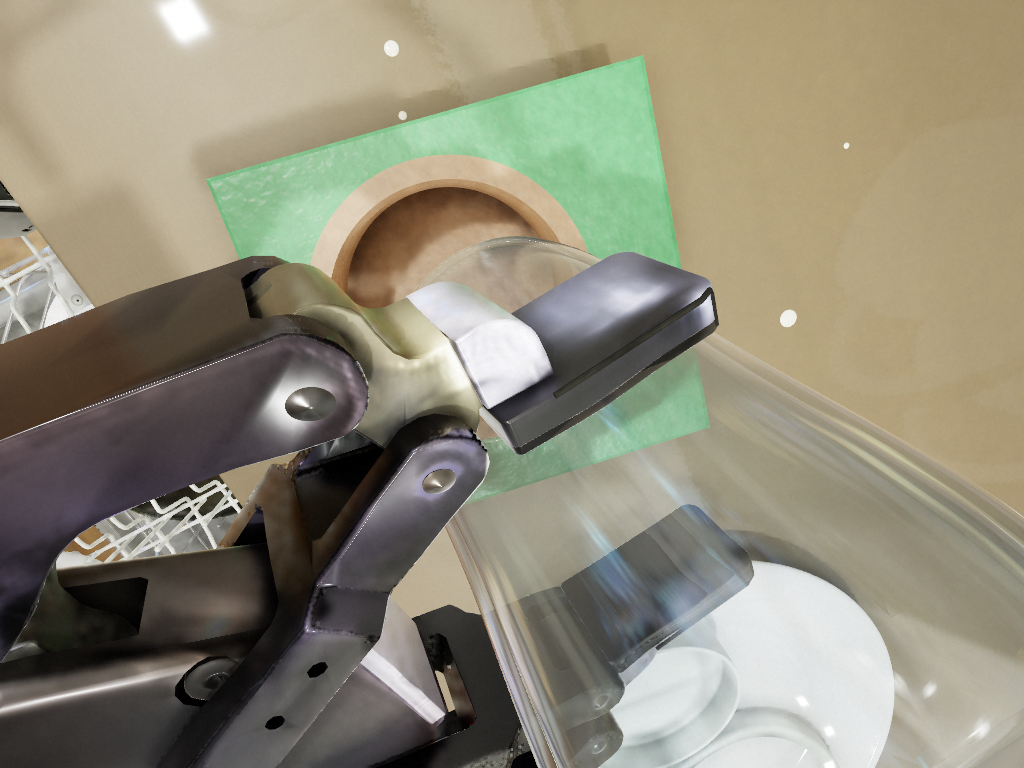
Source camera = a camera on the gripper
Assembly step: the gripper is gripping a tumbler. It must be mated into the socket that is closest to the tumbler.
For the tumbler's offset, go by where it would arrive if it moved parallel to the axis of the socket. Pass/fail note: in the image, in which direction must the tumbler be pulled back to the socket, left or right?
Left

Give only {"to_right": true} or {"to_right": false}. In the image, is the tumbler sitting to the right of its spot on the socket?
{"to_right": true}

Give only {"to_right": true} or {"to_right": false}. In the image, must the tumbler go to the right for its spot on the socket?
{"to_right": false}

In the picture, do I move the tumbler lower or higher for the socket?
Move it higher in the picture.

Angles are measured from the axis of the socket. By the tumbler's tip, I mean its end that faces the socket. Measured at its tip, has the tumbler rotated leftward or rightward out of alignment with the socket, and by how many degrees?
Leftward, 15°

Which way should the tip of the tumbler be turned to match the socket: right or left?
Right

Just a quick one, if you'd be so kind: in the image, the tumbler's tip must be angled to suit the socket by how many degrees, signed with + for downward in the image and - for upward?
+14°
